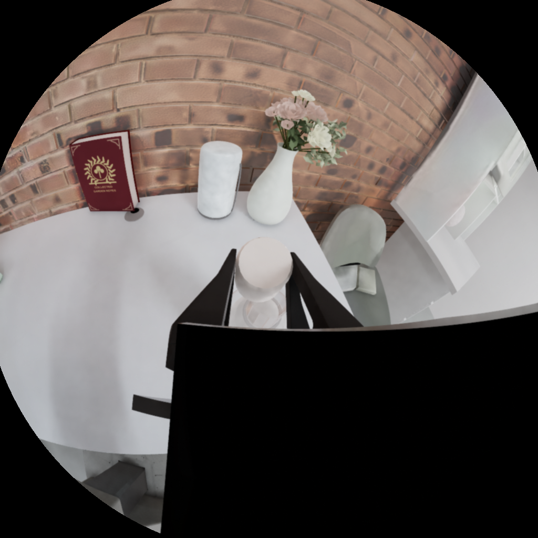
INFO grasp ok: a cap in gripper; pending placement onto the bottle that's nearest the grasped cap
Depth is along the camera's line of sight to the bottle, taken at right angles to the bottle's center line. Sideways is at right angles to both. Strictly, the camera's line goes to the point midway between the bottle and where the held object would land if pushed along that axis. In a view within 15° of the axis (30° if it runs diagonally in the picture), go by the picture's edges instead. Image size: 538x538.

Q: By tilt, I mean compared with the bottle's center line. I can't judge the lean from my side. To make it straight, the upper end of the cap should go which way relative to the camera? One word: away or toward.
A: away
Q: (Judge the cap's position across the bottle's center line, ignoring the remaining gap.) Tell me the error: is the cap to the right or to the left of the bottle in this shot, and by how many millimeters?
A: To the left, 15.3 millimeters
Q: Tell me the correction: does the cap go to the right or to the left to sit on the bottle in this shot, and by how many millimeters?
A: To the right, 15.3 millimeters
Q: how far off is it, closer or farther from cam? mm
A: farther, 3.2 mm
